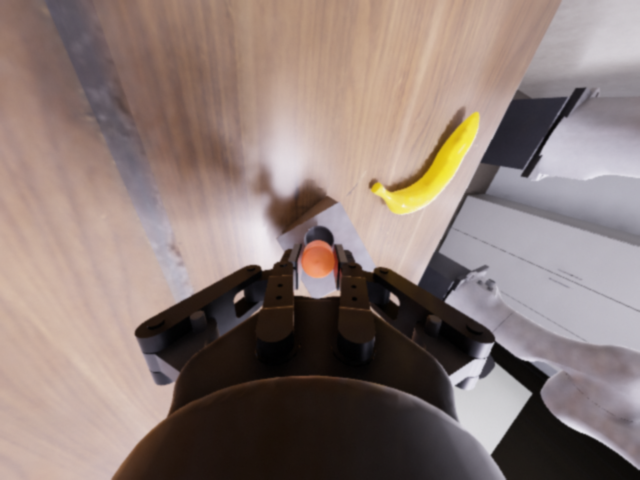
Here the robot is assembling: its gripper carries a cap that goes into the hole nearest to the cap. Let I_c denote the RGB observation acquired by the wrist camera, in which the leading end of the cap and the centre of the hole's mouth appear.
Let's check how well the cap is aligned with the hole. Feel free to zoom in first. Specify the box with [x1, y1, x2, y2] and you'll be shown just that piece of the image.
[260, 190, 360, 290]
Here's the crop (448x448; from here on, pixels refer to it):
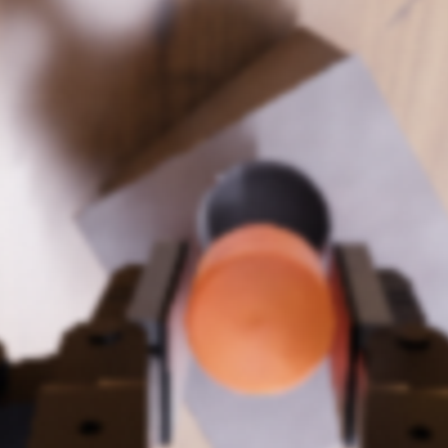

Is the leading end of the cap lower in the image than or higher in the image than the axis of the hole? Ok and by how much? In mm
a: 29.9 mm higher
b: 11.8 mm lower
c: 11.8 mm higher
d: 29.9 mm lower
b

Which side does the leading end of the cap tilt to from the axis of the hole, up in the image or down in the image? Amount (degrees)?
0.5° up

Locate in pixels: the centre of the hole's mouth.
(263, 227)

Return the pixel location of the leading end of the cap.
(260, 291)

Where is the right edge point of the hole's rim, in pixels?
(331, 227)

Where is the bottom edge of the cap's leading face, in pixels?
(260, 355)

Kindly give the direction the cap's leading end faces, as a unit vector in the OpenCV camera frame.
[0.00, -0.16, 0.99]

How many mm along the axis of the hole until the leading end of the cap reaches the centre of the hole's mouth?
Can't tell exactly when looking along the axis: probably 0 to 18 mm. A side view would help.

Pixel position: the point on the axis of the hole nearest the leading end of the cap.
(261, 233)

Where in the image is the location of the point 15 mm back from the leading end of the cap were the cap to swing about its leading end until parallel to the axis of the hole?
(255, 309)

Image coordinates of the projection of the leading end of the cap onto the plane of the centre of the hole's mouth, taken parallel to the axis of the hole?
(263, 281)
